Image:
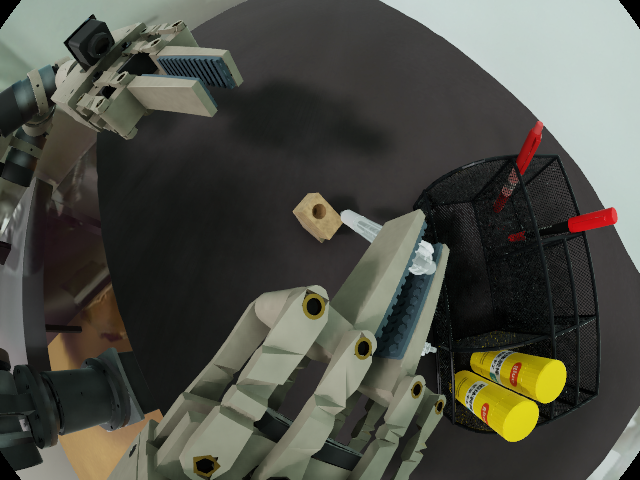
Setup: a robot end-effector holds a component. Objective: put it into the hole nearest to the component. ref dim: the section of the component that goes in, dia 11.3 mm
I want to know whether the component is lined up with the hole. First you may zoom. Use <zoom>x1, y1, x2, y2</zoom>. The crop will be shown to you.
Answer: <zoom>280, 160, 390, 270</zoom>
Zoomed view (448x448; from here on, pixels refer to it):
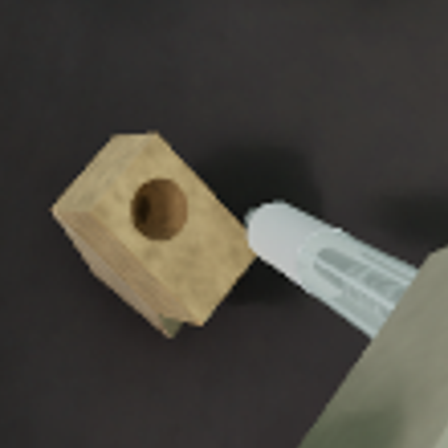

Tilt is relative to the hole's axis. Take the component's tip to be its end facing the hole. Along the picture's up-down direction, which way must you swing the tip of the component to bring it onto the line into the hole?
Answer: Downward

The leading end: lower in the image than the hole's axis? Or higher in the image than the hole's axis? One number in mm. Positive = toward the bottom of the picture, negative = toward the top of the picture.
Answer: 0.6

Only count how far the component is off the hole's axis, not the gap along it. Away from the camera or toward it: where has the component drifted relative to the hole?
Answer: Away from it

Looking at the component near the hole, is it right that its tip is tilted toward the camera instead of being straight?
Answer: No

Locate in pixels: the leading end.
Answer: (254, 219)

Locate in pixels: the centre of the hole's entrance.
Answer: (160, 209)

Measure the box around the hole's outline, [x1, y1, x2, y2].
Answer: [131, 177, 188, 241]

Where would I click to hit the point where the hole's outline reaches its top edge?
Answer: (162, 177)

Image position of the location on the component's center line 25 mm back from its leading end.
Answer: (284, 236)

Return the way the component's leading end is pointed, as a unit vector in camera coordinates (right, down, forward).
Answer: [-0.14, -0.23, 0.96]

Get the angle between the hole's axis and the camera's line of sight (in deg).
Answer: 28

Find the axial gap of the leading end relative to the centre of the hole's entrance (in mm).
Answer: 8.1

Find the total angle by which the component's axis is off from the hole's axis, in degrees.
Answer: 20
